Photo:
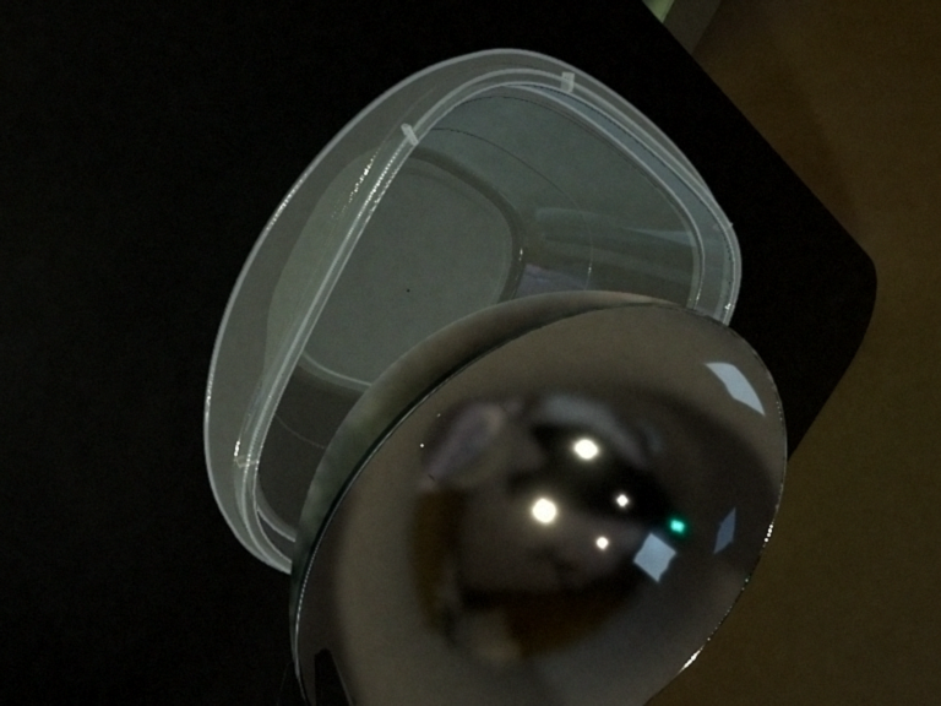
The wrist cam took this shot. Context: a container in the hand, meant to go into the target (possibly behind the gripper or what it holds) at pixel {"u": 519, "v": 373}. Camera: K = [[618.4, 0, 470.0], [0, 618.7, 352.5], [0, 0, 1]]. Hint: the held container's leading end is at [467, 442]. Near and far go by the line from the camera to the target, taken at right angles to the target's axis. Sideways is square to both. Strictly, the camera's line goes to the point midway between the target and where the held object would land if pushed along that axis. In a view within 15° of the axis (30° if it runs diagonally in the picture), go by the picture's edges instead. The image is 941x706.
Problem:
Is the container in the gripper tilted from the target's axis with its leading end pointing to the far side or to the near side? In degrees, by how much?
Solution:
Far side, 9°
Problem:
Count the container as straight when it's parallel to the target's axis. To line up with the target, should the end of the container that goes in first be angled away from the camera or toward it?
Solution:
toward
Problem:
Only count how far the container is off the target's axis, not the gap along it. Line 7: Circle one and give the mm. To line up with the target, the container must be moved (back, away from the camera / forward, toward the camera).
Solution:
Back, away from the camera, 1 mm
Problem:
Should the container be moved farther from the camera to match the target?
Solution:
Yes
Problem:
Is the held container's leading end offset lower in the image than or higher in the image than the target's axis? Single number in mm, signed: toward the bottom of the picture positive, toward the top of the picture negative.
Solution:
26
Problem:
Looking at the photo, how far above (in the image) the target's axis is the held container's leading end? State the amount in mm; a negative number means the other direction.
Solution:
-26
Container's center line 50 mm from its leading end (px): [556, 544]
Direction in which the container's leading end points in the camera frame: [-0.42, -0.35, 0.84]
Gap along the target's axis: 4 mm
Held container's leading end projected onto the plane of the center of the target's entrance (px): [461, 436]
